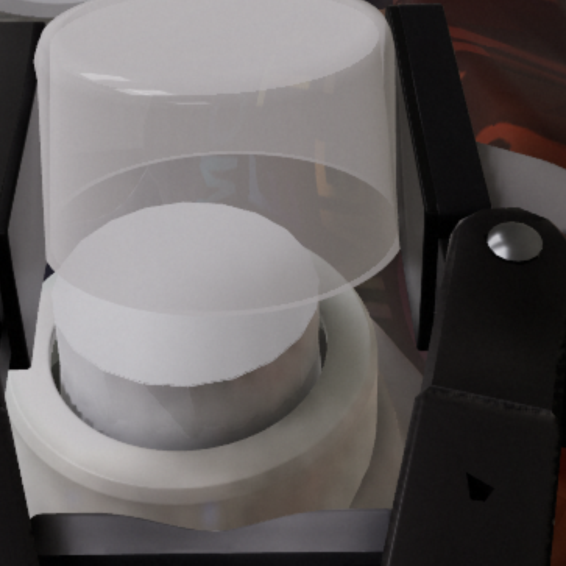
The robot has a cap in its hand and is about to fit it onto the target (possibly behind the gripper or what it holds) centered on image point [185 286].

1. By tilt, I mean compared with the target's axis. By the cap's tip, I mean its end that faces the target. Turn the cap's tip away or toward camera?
away
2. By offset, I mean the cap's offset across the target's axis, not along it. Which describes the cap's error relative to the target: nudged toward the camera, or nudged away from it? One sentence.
It's nudged toward the camera.
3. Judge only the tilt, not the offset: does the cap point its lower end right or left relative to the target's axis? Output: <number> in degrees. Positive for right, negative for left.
0
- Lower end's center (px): [223, 224]
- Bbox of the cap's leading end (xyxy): [40, 152, 406, 317]
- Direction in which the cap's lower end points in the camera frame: [0.04, 0.97, 0.26]
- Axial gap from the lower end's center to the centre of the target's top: 29.1 mm
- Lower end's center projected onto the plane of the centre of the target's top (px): [230, 391]
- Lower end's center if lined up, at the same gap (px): [176, 127]
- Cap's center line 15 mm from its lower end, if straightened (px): [220, 126]
